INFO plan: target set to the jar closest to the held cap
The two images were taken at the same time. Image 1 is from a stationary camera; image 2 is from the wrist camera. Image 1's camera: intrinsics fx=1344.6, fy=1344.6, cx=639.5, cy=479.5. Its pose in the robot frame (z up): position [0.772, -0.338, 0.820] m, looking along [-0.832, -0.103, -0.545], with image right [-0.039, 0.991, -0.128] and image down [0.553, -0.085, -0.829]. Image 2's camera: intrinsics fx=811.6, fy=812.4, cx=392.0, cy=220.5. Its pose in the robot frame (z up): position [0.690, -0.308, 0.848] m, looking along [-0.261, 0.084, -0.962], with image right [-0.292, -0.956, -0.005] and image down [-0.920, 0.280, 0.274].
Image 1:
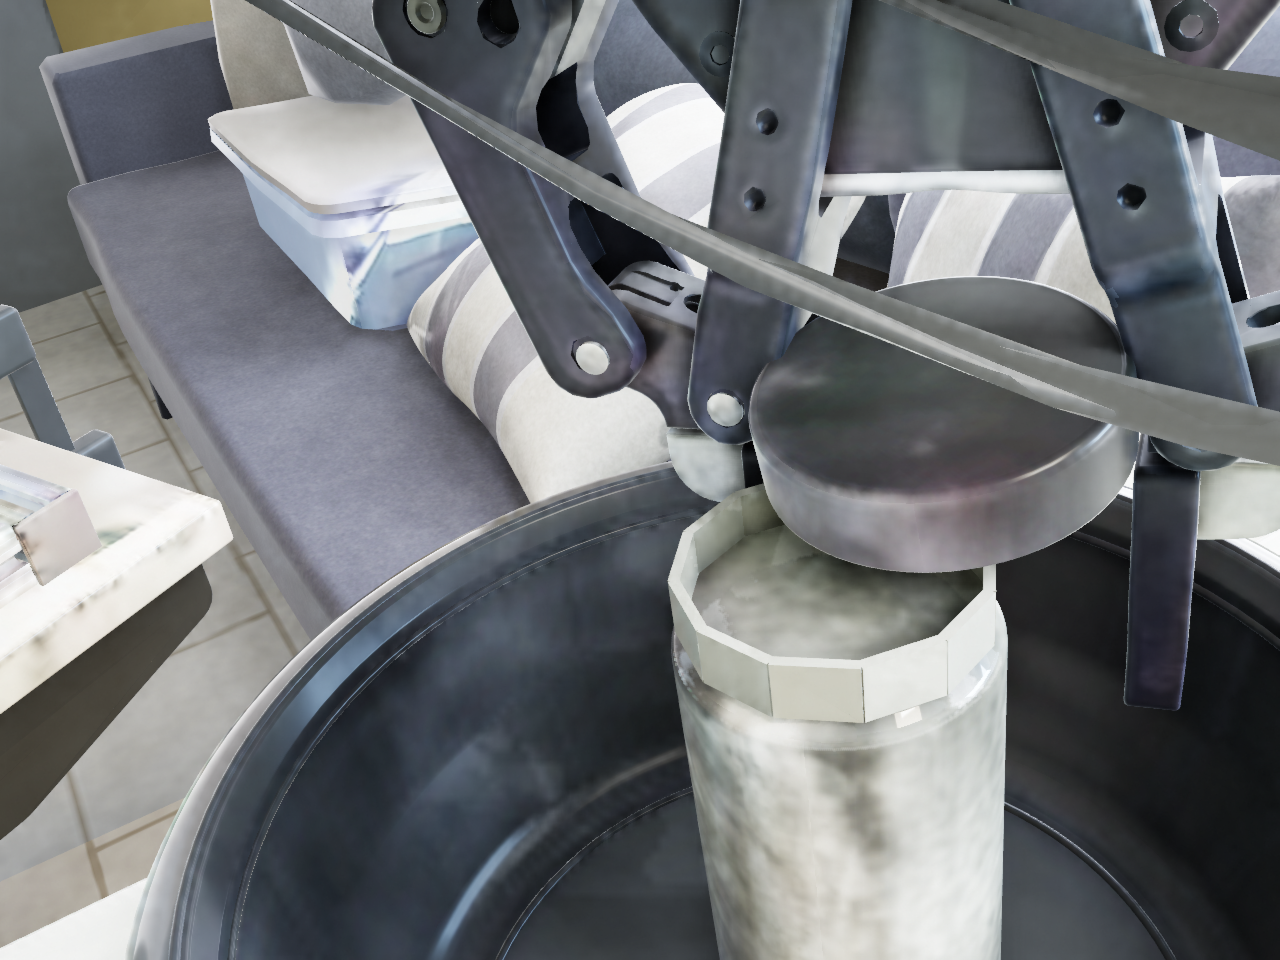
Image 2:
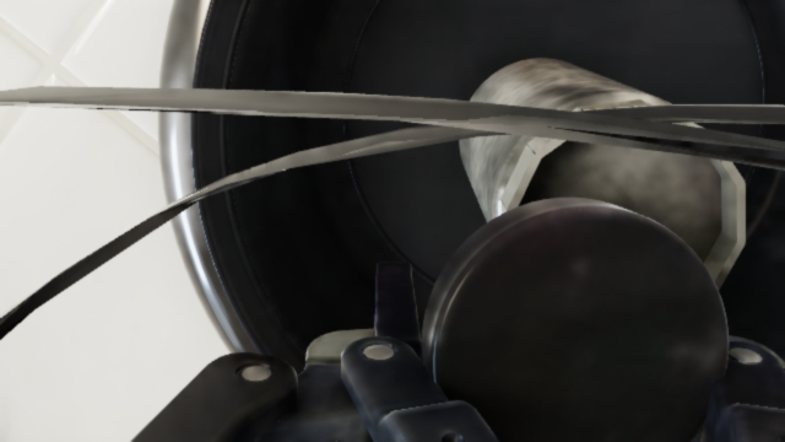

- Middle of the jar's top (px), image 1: (831, 559)
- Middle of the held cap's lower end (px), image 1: (944, 447)
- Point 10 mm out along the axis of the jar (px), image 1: (826, 489)
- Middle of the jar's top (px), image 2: (626, 226)
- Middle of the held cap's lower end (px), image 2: (561, 337)
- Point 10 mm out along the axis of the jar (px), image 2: (645, 245)
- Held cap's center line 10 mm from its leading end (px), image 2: (581, 357)
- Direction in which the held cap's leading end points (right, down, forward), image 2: [-0.09, -0.16, 0.98]
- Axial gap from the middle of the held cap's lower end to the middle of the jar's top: 6.3 mm
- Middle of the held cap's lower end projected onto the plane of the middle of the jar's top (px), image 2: (554, 321)
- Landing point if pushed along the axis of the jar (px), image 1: (944, 490)
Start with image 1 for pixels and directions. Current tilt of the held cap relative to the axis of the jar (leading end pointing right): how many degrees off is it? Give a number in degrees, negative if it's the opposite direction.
7
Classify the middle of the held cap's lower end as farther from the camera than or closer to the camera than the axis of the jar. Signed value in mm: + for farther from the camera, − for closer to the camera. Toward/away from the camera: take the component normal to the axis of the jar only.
13.8
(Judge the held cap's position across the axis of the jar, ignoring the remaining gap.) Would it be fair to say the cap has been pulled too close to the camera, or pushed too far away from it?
pushed
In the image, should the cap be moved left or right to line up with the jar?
Left
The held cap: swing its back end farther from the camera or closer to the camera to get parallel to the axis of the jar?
Farther
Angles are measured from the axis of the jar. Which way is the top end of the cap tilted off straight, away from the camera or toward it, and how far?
Toward the camera, 6 degrees
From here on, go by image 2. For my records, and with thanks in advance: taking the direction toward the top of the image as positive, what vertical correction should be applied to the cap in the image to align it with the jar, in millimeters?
+16.3 mm
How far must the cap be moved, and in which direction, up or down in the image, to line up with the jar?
16.3 mm up
